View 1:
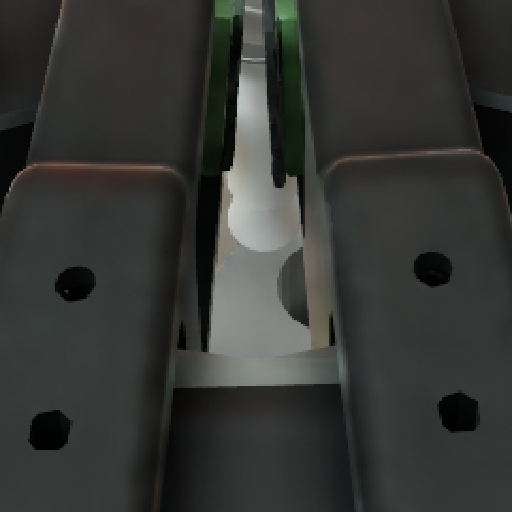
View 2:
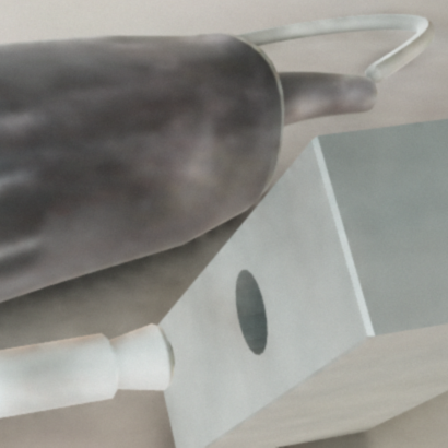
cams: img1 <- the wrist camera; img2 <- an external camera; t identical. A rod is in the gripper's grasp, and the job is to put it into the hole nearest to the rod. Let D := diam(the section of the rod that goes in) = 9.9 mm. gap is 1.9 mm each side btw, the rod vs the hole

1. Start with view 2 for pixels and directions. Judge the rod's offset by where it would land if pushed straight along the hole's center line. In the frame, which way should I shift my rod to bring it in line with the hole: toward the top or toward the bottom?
top

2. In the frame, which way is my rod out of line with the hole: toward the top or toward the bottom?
bottom

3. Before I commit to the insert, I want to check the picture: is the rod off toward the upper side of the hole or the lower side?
It's off toward the lower side in the picture.

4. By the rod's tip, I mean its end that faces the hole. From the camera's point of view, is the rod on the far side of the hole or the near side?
The near side

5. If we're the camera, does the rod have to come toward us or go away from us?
away from us
